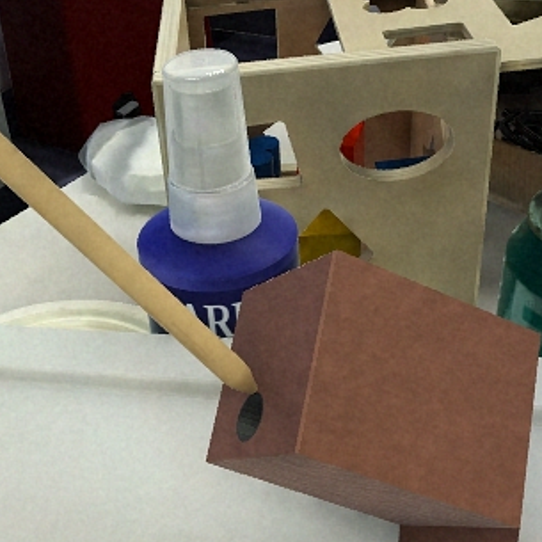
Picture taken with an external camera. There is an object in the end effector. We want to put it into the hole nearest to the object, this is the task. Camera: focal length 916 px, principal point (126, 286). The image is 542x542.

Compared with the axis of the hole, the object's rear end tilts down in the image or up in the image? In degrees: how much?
20 deg up
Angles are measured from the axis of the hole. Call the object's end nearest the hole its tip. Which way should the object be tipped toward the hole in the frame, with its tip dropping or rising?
rising
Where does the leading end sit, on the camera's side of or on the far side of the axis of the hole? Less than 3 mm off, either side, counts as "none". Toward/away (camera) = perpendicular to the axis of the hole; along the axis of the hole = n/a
none
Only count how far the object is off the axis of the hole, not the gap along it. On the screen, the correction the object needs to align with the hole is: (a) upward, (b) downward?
(b) downward
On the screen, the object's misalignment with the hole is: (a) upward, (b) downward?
(a) upward
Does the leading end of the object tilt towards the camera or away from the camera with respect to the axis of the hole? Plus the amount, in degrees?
7 deg away
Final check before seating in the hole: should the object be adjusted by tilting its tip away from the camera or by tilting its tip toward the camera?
It should be adjusted by tilting its tip 7° toward the camera.
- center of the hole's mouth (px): (249, 416)
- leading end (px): (253, 390)
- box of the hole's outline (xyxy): [237, 394, 262, 439]
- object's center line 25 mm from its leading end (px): (165, 308)
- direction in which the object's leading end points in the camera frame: [0.69, 0.64, 0.34]
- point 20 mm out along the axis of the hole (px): (157, 385)
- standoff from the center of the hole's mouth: 1 mm
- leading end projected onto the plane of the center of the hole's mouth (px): (259, 392)
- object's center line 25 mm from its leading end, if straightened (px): (137, 349)
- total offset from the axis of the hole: 5 mm
